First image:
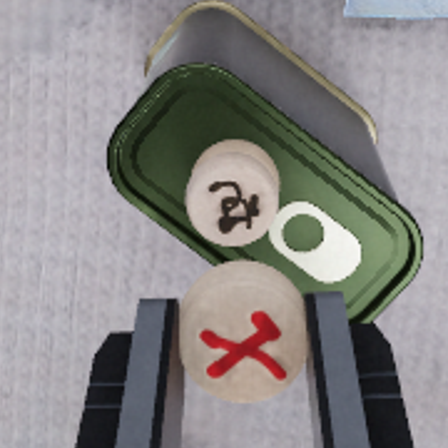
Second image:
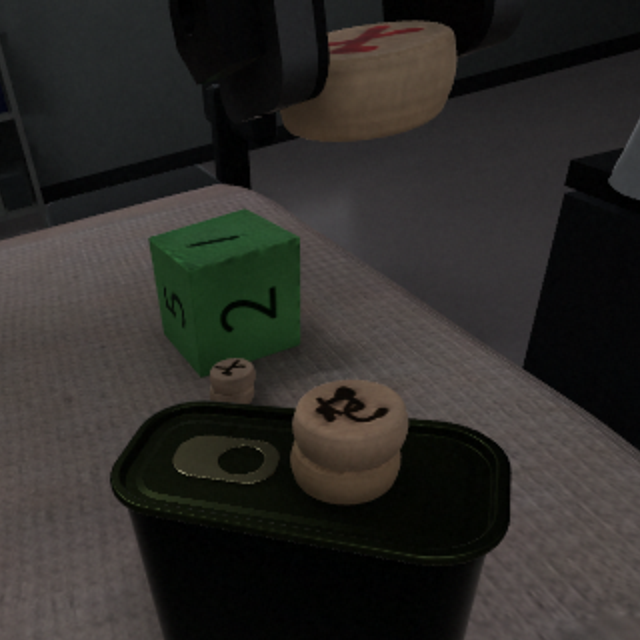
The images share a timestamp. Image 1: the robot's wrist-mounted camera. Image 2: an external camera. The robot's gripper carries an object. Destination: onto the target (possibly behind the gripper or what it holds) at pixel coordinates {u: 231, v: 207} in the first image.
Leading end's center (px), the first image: (243, 316)
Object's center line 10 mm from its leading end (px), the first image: (243, 345)
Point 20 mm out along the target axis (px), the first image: (230, 245)
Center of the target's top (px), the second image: (349, 405)
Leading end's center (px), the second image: (360, 118)
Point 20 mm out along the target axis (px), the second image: (352, 322)
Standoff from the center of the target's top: 58.1 mm
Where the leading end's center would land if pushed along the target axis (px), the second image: (349, 423)
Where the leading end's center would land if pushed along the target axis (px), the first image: (244, 186)
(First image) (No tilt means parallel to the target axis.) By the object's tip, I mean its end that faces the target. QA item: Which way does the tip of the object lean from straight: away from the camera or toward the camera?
The tip leans 4° away from the camera.
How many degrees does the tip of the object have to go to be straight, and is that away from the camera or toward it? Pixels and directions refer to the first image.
4°, toward the camera
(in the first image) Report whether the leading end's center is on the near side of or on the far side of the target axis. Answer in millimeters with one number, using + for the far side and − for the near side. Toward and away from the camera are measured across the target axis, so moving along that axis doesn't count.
-6.0
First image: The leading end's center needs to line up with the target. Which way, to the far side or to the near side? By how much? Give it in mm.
6.0 mm to the far side
